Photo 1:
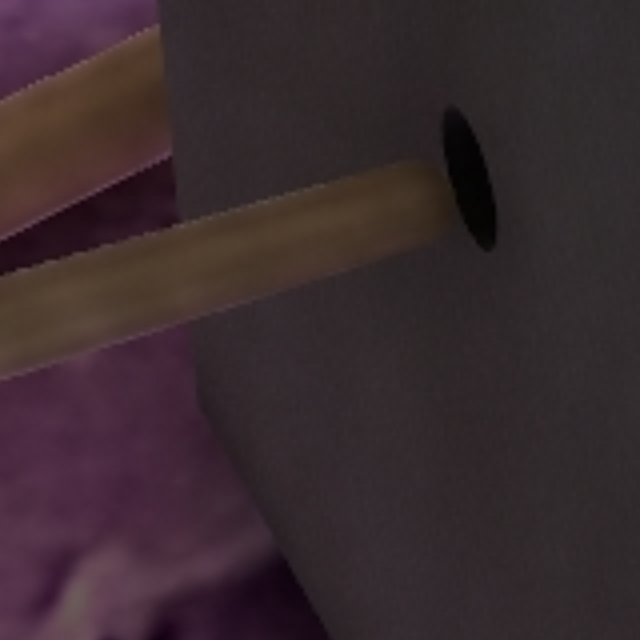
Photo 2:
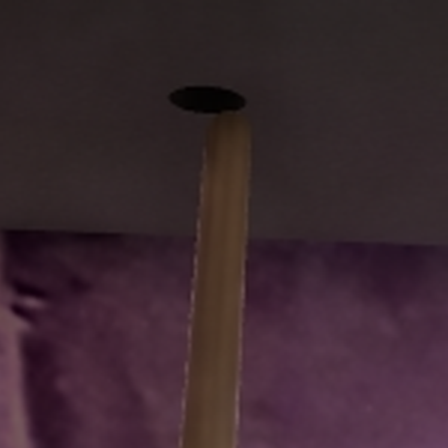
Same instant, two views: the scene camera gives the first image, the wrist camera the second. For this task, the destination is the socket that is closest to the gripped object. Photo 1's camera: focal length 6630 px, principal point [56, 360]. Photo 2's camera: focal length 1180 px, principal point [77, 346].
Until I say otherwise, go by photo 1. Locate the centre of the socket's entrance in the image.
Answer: [469, 178]

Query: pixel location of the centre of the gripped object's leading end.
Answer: [449, 192]

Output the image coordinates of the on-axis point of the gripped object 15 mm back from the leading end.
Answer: [150, 282]

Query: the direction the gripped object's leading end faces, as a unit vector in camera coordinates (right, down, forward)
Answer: [0.94, -0.28, 0.20]

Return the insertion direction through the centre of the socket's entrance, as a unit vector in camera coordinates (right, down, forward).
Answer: [0.94, -0.27, 0.19]

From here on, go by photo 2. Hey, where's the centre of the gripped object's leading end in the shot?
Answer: [229, 114]

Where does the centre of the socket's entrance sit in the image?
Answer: [207, 100]

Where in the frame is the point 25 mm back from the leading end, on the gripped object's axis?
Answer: [211, 388]

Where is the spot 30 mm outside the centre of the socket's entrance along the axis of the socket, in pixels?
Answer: [177, 422]

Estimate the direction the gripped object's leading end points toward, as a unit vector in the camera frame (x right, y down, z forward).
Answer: [0.08, -0.99, 0.13]

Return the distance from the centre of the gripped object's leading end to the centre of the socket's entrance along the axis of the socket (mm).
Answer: 1.9 mm

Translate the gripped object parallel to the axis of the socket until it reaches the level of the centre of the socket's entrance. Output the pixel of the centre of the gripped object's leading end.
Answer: [231, 94]

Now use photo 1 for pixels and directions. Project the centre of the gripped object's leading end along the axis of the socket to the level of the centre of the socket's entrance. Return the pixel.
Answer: [486, 181]

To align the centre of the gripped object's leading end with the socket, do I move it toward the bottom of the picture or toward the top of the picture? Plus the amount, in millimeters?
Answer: Up, 0.4 mm

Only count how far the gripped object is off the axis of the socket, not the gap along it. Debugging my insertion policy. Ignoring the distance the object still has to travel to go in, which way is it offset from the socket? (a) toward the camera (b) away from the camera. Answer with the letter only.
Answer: a

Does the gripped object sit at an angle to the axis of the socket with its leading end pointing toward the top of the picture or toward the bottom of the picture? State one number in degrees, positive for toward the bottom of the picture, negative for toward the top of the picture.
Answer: -1
